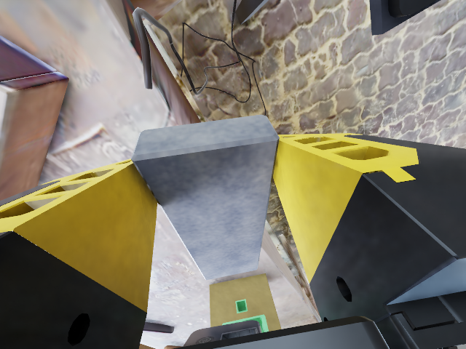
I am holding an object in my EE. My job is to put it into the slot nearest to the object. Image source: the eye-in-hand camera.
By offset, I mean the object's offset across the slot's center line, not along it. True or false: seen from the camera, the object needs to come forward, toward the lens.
True
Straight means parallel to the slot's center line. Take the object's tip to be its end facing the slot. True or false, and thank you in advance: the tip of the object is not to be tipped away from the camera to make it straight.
True
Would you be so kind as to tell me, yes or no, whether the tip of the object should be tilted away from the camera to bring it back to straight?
No
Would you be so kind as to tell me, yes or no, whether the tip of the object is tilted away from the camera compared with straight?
Yes
